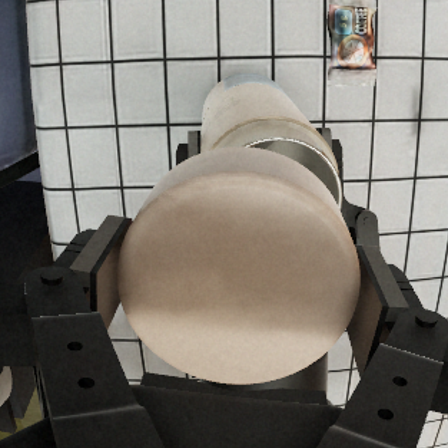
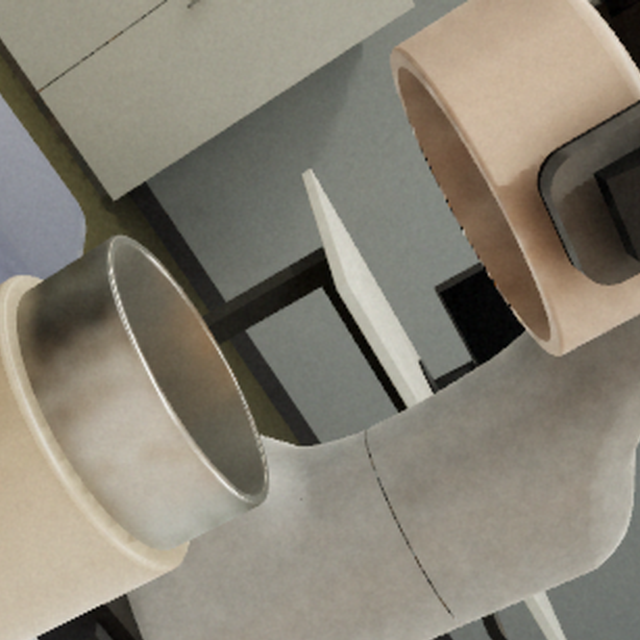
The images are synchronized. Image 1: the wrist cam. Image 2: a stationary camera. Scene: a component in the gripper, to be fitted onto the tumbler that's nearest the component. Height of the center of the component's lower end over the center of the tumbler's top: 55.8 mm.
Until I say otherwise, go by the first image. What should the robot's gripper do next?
Swing the component's rear end 4.6° to the right and 2.6° further from the camera, pivoting on its leading end. Move the component 15.8 mm to the right and 11.8 mm further from the camera. Then push it straight on.
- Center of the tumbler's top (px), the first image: (276, 203)
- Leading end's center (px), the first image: (240, 249)
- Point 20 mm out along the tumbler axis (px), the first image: (282, 223)
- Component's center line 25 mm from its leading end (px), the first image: (237, 291)
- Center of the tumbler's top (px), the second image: (195, 367)
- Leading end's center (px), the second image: (472, 207)
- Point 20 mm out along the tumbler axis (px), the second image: (289, 314)
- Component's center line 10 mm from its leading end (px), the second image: (523, 177)
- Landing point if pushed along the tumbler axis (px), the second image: (213, 353)
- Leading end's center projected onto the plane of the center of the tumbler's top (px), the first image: (231, 185)
